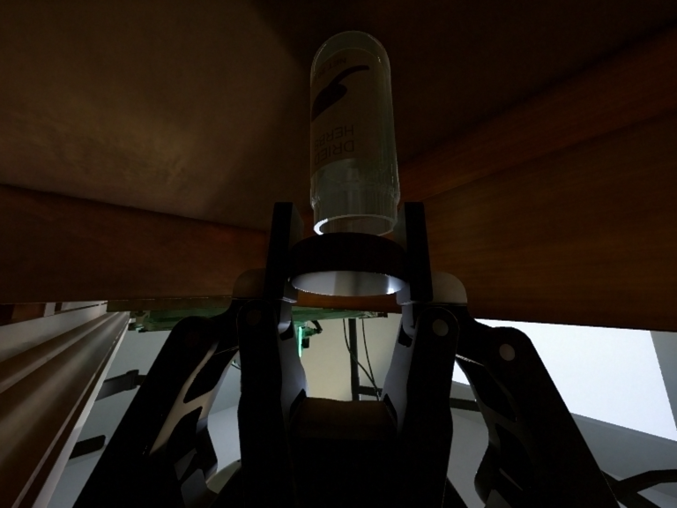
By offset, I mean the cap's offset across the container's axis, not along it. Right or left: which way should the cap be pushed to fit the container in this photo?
It should be pushed to the right.
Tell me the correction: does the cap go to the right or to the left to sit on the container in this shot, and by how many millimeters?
To the right, 4.1 millimeters
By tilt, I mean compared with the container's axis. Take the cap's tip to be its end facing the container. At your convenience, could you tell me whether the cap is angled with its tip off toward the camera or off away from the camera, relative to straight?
Away
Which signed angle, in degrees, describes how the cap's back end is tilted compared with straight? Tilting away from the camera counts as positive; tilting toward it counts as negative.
-11°
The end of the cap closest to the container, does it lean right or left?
It leans right.
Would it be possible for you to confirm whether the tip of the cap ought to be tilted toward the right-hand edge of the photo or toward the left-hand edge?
It ought to be tilted toward the left-hand edge.
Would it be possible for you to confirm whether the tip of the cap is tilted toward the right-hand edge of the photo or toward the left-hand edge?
It is tilted toward the right-hand edge.
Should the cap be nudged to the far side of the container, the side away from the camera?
Yes
